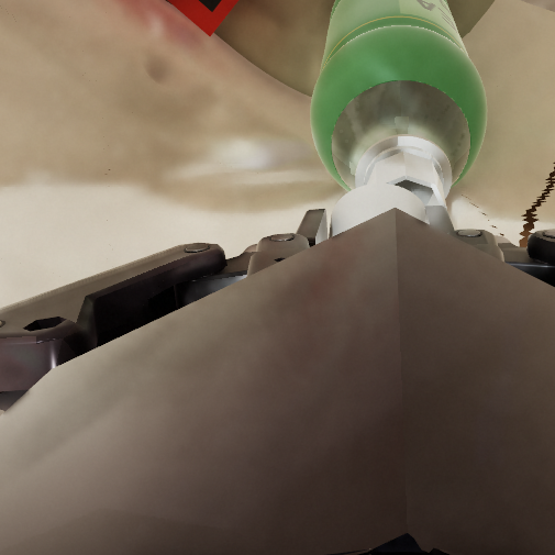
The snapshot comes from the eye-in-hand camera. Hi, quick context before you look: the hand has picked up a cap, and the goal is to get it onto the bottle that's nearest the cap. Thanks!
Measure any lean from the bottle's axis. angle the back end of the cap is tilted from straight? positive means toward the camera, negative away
-5.7°
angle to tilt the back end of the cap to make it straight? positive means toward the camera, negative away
+5.7°
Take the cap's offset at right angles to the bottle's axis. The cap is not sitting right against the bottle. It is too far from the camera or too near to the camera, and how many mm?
Too far from the camera, by 1.7 mm.
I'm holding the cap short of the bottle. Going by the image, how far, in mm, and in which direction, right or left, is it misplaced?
8.1 mm, left
